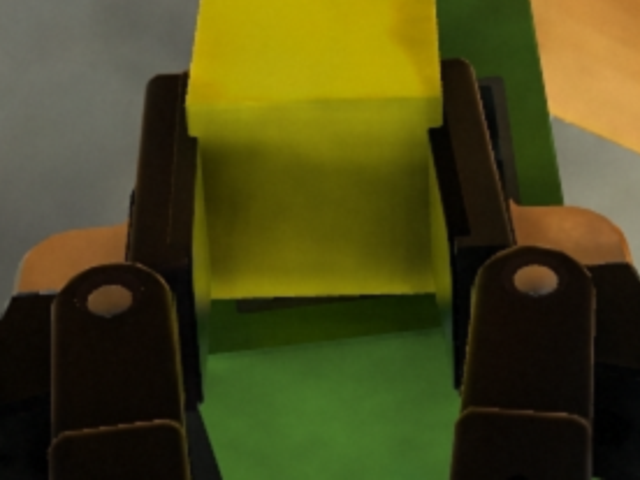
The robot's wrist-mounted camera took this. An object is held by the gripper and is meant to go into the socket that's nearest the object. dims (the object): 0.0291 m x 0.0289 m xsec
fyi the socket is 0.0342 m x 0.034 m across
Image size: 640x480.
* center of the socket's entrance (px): (377, 187)
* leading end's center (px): (326, 221)
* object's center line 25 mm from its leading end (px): (317, 59)
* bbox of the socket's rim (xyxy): [249, 84, 516, 302]
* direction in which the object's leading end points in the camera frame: [0.04, 0.87, 0.50]
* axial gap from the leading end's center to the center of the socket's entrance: 5.0 mm
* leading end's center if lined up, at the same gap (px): (371, 162)
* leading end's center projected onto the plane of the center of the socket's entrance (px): (332, 246)

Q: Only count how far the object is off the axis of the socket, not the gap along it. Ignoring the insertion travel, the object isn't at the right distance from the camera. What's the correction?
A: Move it farther from the camera.

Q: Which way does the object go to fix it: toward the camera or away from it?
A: Away from the camera, 8.5 mm.

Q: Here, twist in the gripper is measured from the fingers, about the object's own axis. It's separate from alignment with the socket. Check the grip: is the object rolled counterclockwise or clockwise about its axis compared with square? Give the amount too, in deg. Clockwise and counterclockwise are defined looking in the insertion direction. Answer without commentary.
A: clockwise, 1°

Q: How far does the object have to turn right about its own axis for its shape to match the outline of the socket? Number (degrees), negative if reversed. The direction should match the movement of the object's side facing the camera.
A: 1

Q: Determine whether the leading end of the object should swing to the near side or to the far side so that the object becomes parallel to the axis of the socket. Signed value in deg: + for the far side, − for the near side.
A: 7

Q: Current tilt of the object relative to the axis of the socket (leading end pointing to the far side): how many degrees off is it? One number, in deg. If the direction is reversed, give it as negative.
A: -7

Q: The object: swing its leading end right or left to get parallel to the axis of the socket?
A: right

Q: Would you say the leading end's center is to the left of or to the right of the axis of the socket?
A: left

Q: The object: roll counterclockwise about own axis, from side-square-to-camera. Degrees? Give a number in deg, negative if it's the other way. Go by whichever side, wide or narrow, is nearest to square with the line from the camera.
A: -3
